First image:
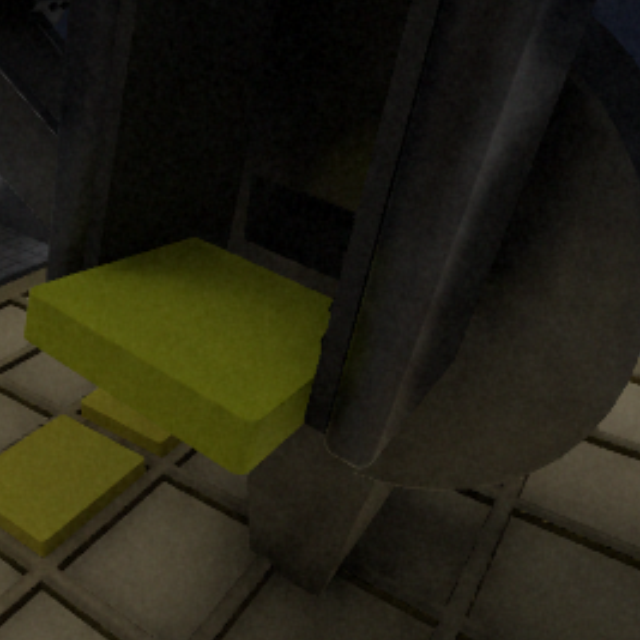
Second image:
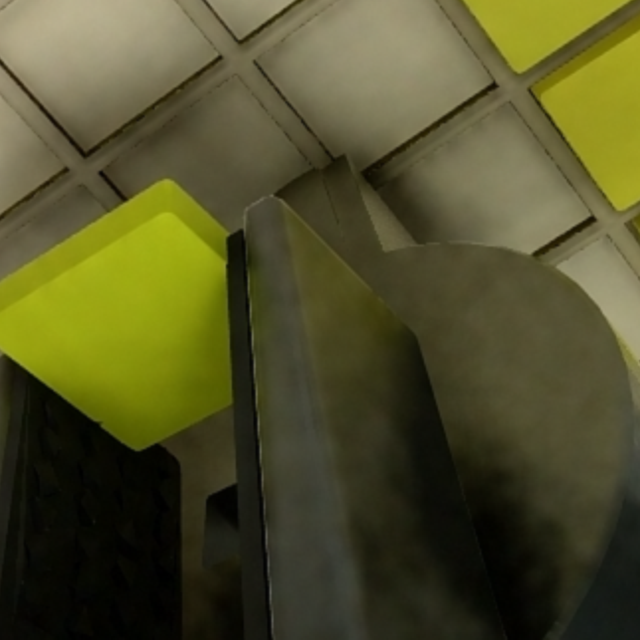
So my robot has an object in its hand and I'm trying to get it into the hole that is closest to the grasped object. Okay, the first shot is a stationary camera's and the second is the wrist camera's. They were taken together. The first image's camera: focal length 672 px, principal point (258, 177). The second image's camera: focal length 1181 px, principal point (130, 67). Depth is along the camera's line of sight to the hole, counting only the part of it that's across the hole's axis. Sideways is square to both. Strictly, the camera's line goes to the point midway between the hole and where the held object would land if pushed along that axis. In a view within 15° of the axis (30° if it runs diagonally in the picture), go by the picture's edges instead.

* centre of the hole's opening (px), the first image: (341, 245)
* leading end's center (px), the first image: (277, 294)
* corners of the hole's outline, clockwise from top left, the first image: (251, 173), (461, 252), (442, 326), (243, 239)
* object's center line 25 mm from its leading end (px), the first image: (122, 375)
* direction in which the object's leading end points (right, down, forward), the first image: [0.53, -0.11, 0.84]
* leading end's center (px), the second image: (226, 388)
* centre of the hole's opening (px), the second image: (315, 481)
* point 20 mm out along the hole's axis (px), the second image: (206, 362)
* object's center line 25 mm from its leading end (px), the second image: (68, 254)
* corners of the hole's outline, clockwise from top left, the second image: (206, 496), (431, 391), (443, 463), (201, 570)
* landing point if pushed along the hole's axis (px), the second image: (312, 481)
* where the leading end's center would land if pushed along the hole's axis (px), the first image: (343, 248)

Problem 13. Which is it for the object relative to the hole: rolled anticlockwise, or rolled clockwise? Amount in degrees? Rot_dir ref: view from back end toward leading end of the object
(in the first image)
clockwise, 1 degree

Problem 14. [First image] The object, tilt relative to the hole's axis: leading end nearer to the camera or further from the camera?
further

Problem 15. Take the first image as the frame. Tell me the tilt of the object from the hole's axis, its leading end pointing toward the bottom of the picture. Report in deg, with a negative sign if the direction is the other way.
4
